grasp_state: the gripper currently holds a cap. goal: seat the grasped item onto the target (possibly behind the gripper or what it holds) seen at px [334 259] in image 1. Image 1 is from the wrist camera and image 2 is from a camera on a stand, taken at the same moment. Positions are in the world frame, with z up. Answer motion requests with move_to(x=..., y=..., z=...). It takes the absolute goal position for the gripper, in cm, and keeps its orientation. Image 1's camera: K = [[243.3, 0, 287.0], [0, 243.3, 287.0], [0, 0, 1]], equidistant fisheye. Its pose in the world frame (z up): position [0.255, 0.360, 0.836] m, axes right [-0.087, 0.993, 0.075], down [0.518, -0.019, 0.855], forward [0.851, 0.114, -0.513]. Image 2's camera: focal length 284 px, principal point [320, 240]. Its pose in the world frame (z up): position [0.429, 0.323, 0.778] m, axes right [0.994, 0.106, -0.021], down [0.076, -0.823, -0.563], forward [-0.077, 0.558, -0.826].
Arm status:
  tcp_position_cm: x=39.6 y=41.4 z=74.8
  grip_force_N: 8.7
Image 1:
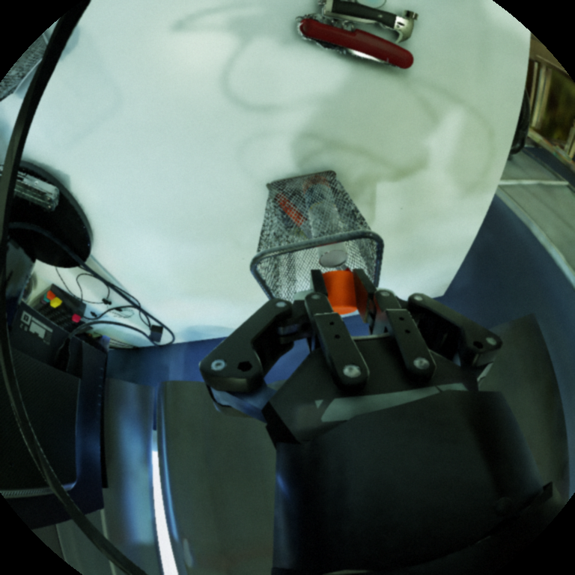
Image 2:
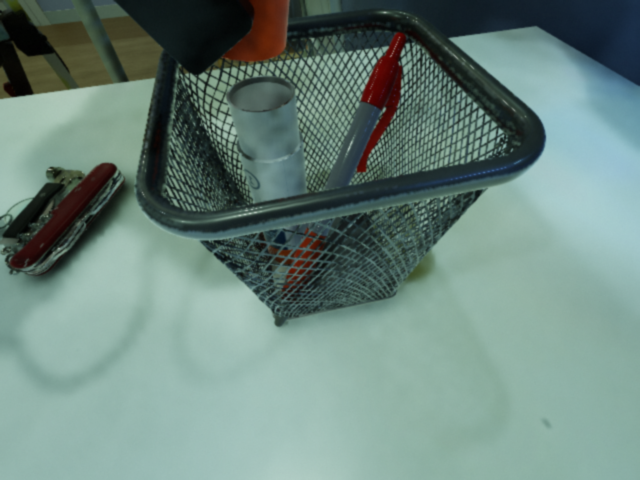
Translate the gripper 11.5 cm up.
move_to(x=39.6, y=41.4, z=86.3)
